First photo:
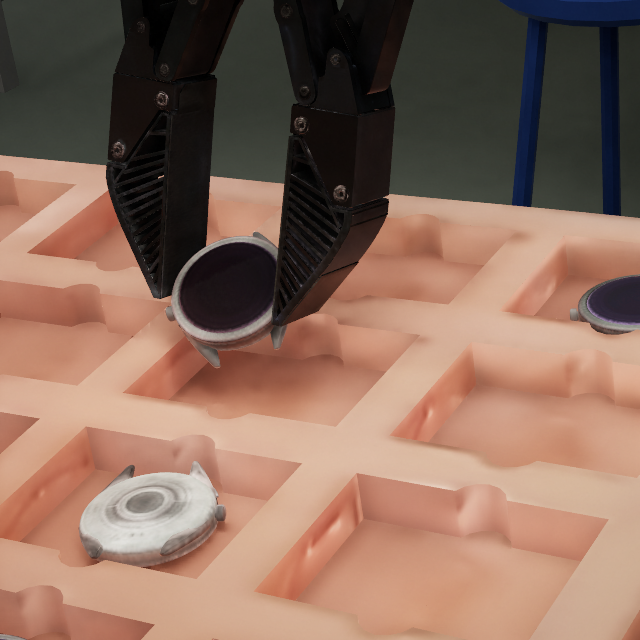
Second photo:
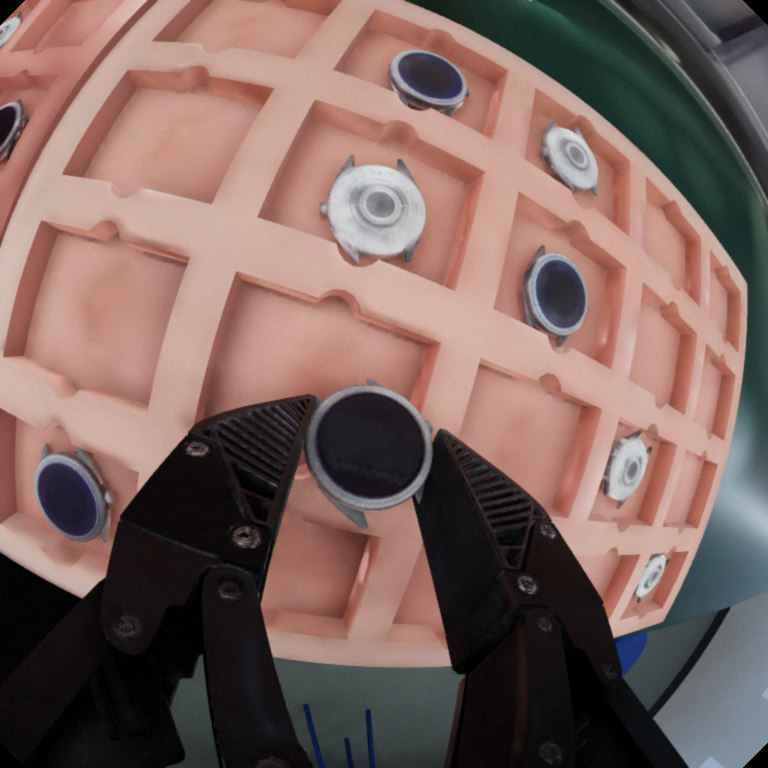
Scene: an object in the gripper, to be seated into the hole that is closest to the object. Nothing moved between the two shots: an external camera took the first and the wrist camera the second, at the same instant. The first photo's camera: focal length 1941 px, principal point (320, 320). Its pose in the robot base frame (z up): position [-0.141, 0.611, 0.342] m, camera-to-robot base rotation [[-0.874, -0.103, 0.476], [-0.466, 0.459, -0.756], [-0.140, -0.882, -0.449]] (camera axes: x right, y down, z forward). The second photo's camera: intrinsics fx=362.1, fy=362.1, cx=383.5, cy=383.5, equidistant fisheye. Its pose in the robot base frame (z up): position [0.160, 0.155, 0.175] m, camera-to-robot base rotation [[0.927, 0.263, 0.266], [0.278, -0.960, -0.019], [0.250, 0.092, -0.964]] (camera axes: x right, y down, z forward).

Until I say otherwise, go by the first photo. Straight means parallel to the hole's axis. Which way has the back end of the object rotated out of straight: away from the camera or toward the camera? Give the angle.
Toward the camera, 28.5°
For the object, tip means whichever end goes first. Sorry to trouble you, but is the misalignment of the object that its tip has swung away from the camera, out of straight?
Yes
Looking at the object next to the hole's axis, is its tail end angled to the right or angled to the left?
left
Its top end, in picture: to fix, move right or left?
right
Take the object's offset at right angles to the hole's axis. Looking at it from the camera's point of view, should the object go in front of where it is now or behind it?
front
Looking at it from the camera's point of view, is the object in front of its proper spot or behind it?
behind
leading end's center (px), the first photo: (239, 302)
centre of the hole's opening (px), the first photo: (272, 365)
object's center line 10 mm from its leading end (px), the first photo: (229, 286)
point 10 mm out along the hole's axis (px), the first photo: (267, 338)
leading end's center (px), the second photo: (365, 451)
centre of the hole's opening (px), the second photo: (318, 386)
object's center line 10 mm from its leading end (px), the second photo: (372, 443)
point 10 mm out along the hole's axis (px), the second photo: (320, 389)
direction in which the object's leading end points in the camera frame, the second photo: [-0.27, 0.43, 0.86]
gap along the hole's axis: 12.7 mm
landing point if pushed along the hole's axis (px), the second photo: (358, 442)
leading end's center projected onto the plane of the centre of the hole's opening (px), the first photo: (245, 335)
